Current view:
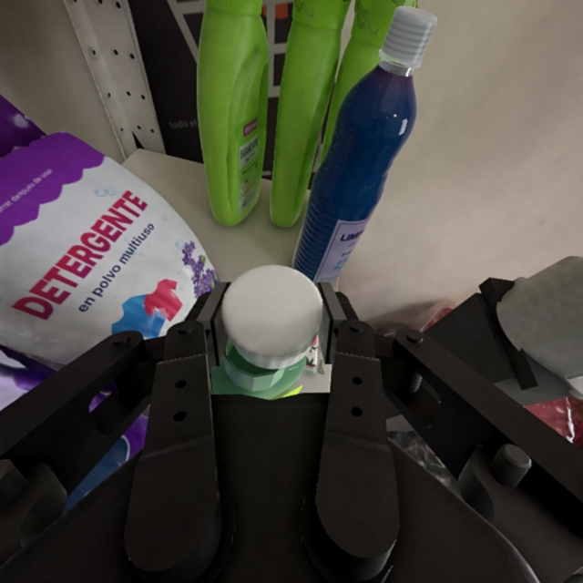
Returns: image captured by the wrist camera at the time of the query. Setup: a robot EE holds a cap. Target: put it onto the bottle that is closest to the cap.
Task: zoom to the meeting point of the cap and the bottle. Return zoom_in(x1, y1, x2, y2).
zoom_in(200, 270, 360, 430)
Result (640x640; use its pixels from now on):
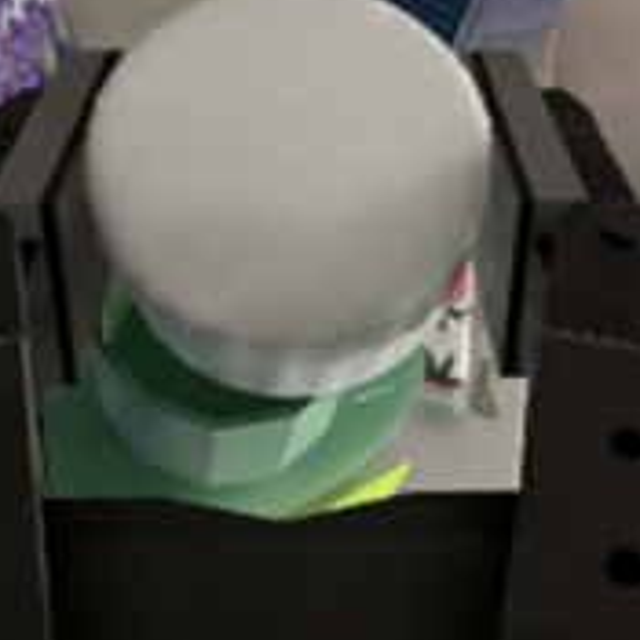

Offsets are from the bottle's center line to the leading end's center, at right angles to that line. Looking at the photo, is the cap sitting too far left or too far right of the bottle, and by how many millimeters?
Too far right, 7.0 mm

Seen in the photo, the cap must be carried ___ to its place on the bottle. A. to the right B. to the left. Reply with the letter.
B

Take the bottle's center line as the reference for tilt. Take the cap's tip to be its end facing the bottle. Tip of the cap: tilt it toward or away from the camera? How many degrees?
Toward, 11°

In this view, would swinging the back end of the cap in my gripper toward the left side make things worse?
Yes

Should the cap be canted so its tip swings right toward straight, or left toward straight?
Left

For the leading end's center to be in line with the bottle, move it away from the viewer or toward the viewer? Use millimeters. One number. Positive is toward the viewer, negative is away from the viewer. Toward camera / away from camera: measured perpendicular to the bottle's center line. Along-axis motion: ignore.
5.6

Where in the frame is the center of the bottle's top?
(232, 285)

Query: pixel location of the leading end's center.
(294, 235)

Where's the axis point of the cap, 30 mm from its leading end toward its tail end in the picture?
(294, 159)

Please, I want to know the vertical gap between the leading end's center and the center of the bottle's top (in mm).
6.2 mm

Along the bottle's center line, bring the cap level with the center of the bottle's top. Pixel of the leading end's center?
(290, 255)
